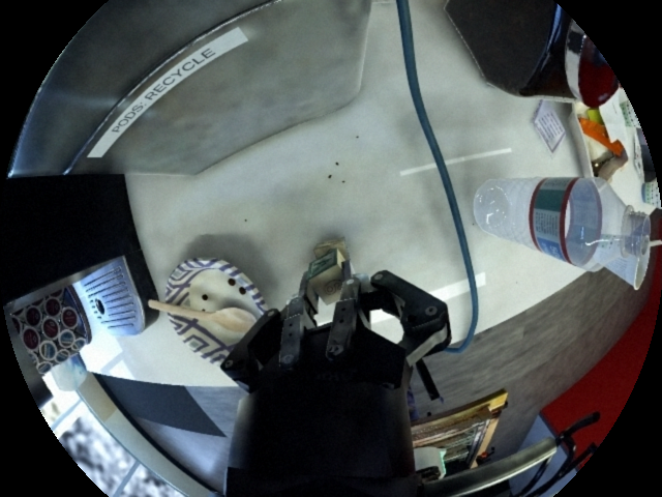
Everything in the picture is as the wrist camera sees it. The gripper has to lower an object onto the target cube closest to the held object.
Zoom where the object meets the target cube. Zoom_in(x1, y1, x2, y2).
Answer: zoom_in(280, 210, 390, 320)
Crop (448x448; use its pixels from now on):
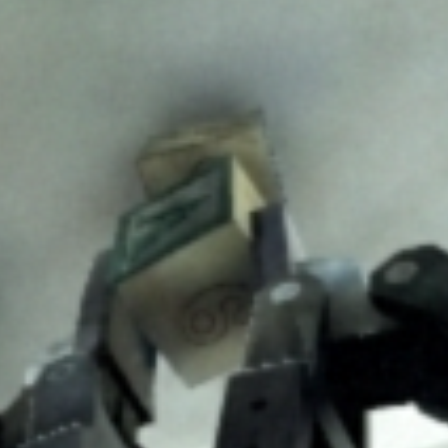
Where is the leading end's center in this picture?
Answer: (210, 236)
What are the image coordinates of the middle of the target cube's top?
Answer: (216, 205)
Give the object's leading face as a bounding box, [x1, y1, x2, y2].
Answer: [117, 151, 301, 313]
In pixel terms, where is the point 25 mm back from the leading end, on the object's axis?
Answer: (207, 296)
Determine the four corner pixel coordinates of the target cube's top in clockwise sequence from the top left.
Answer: (134, 158), (263, 124), (296, 250), (170, 281)
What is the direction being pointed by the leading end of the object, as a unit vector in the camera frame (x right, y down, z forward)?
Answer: [0.02, -0.41, 0.91]
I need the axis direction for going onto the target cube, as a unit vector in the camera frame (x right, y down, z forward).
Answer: [0.05, -0.22, 0.98]
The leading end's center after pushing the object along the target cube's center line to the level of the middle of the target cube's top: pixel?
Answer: (211, 229)
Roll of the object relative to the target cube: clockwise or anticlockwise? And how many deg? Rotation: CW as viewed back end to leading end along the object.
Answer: anticlockwise, 16°
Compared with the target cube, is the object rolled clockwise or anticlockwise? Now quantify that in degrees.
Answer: anticlockwise, 16°
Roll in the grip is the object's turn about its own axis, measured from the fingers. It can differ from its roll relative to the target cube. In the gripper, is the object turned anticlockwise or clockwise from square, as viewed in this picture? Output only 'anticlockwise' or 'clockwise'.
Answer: anticlockwise
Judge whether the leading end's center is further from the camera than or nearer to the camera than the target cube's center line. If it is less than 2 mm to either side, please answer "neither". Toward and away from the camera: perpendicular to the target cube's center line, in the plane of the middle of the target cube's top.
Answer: further
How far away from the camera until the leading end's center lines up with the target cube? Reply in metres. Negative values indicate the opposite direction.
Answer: -0.0058
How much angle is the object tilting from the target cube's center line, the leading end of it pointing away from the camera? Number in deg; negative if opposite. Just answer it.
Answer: -11
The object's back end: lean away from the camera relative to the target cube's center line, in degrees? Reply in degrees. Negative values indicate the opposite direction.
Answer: 11
